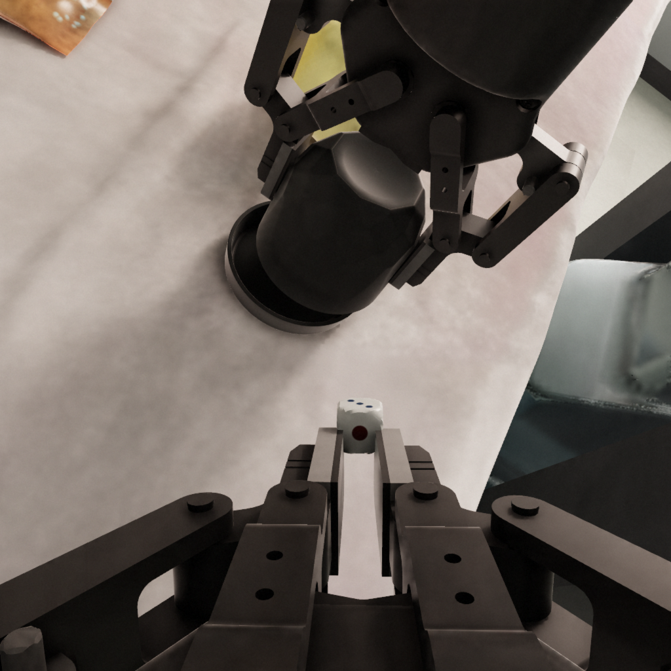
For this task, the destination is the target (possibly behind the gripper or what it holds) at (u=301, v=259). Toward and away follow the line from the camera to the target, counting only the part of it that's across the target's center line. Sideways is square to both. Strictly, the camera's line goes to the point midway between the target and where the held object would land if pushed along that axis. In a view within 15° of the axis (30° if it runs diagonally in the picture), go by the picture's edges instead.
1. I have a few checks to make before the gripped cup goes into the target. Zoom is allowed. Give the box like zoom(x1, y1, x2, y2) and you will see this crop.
zoom(170, 160, 420, 410)
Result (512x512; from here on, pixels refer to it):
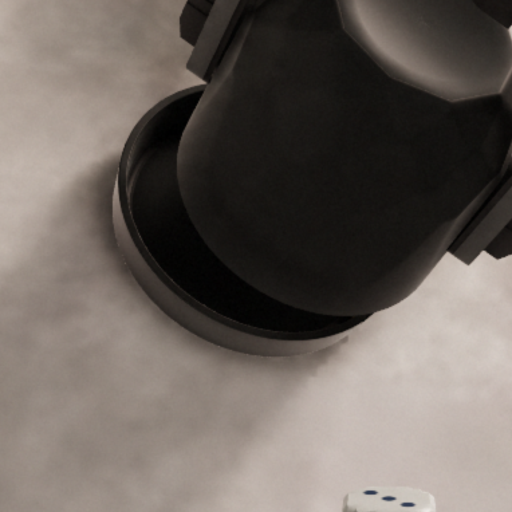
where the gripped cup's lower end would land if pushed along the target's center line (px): (299, 214)
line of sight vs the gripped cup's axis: 43 degrees
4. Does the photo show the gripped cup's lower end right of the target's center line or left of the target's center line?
right
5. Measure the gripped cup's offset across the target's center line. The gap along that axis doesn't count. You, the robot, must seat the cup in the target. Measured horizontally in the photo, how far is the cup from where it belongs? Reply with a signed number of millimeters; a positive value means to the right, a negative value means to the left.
+8.6 mm
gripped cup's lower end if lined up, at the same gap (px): (281, 183)
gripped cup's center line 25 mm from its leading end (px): (350, 136)
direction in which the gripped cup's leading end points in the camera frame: [-0.39, 0.47, 0.79]
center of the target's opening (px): (268, 204)
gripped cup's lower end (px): (312, 194)
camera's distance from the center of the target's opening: 32.3 cm
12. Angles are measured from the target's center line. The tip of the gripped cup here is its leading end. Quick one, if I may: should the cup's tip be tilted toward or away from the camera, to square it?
Away
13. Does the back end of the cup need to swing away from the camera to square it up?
No
